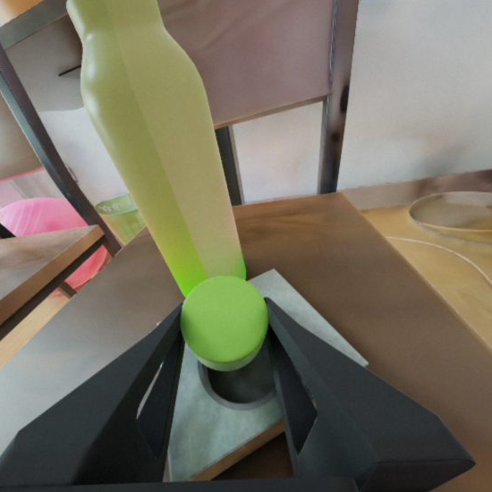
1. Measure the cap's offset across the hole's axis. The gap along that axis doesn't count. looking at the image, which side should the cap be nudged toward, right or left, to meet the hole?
right
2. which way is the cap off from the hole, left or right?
left
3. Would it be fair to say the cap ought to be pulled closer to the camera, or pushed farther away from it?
pulled
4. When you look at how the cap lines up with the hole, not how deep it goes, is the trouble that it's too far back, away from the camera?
Yes
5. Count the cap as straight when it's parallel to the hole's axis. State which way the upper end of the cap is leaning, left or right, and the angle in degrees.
Right, 6 degrees
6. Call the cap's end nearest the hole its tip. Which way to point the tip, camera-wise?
Toward the camera.
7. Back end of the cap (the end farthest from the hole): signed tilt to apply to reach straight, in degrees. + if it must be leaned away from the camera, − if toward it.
13°
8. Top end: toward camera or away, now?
toward
